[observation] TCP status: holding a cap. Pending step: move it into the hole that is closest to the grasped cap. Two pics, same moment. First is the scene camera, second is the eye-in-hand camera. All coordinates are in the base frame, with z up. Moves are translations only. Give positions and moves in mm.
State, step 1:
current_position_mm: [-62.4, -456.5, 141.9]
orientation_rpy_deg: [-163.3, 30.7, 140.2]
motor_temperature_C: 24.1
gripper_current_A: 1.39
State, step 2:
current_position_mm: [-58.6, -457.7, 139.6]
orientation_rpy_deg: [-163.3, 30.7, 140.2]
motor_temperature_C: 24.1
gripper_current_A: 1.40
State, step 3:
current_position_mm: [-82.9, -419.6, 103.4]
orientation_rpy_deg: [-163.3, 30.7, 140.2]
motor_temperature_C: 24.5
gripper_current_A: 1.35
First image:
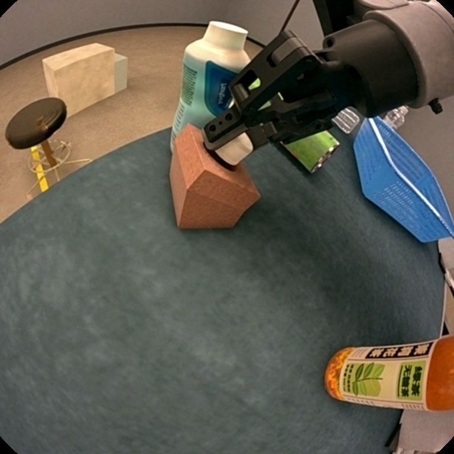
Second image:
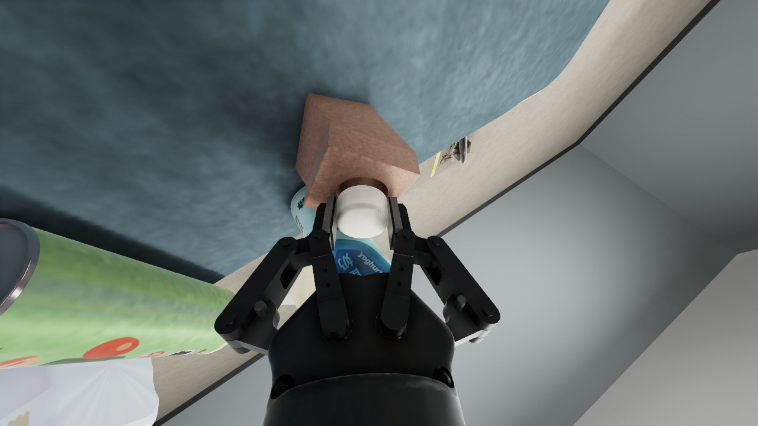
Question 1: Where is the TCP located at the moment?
[-82.9, -419.6, 103.4]
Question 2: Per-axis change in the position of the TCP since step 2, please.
[-24.3, 38.1, -36.2]
